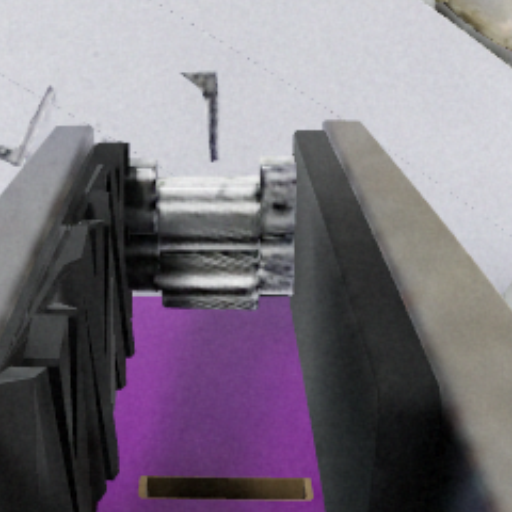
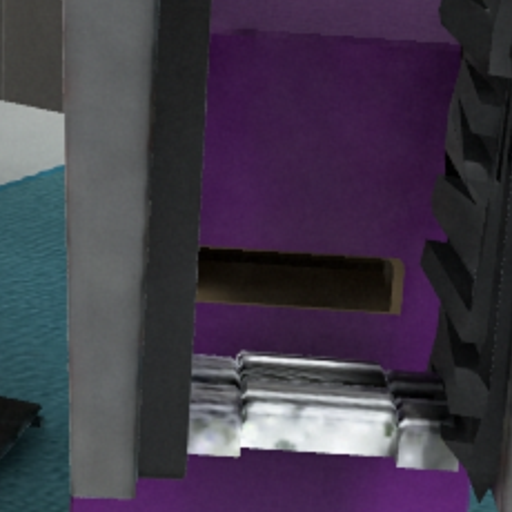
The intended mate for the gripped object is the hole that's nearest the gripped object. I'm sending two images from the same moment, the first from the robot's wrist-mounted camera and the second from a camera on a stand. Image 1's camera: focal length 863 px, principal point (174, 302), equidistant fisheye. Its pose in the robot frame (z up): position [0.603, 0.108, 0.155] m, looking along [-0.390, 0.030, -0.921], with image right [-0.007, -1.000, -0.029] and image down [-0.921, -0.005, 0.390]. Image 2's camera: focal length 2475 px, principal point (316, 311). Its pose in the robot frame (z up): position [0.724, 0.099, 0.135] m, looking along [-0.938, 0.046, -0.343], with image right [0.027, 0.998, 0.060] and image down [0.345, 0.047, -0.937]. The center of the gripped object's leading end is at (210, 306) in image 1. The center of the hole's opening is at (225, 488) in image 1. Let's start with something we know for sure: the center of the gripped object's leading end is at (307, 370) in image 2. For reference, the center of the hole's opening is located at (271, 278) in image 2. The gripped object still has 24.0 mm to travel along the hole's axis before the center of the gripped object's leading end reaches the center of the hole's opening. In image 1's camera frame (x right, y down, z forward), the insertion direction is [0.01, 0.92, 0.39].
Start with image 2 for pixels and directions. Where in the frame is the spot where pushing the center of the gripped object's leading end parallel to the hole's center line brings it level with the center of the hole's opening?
(299, 256)
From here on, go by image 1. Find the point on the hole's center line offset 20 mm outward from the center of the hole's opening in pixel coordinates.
(229, 333)
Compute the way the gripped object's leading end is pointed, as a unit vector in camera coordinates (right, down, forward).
[0.03, 0.88, 0.48]
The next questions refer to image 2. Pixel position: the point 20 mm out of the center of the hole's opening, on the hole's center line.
(274, 373)
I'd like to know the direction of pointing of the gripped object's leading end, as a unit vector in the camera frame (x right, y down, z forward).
[-0.05, -0.25, 0.97]
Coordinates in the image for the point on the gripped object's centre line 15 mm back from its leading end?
(318, 436)
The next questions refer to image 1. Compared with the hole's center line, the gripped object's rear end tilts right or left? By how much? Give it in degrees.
Left, 1°
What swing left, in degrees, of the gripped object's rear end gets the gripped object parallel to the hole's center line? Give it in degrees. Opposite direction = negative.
-1
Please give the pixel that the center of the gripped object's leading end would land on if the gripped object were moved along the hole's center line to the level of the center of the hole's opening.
(208, 497)
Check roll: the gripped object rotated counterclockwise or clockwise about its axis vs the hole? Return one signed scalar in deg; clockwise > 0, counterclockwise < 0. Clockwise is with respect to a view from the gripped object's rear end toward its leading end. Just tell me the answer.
+1
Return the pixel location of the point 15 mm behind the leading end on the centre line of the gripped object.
(208, 167)
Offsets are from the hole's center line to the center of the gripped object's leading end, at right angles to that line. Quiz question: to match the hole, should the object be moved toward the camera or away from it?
Away from it
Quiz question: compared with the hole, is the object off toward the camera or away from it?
Toward it
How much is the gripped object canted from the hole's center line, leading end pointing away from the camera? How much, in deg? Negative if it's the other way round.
+6
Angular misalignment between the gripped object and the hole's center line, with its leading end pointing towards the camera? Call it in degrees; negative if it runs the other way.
-6
